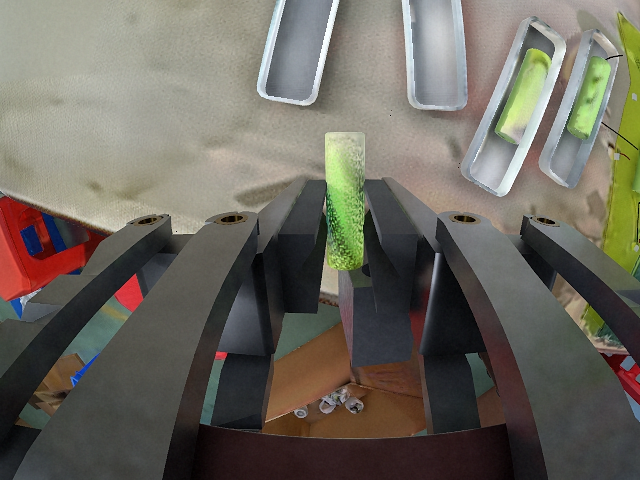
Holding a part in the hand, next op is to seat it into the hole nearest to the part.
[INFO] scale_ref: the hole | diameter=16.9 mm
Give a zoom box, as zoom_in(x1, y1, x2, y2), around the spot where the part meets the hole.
zoom_in(220, 140, 450, 370)
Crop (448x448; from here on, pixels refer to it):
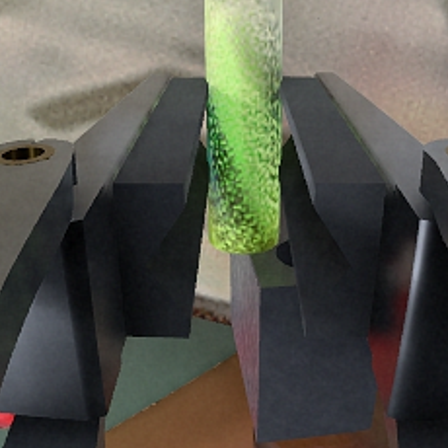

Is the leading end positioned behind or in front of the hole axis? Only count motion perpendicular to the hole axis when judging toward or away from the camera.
in front

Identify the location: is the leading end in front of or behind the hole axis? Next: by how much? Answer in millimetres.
3.6 mm in front

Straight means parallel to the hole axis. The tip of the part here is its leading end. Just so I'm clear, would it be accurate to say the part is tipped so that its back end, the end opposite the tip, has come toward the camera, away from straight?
No

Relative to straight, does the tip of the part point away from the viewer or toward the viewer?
toward
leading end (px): (243, 241)
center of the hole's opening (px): (314, 252)
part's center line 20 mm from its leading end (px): (244, 148)
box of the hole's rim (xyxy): [275, 236, 352, 270]
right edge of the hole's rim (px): (353, 253)
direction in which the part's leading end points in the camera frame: [0.02, 0.95, 0.31]
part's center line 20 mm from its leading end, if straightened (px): (242, 149)
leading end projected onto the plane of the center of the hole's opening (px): (243, 258)
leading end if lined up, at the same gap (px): (314, 235)
